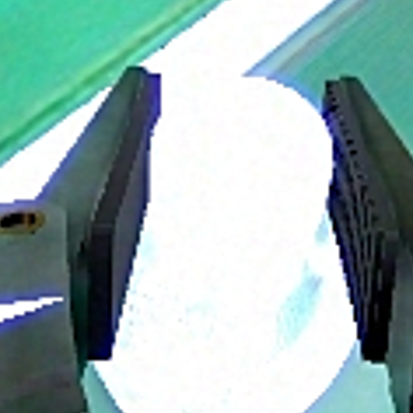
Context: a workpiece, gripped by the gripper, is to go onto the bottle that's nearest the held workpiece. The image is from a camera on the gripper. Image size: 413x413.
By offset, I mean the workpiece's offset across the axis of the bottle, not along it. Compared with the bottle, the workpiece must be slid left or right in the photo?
Right
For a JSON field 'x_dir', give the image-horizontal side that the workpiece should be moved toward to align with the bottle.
right
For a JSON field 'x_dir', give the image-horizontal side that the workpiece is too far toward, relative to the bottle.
left
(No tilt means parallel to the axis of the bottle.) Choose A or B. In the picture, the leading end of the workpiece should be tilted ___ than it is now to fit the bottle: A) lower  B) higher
B
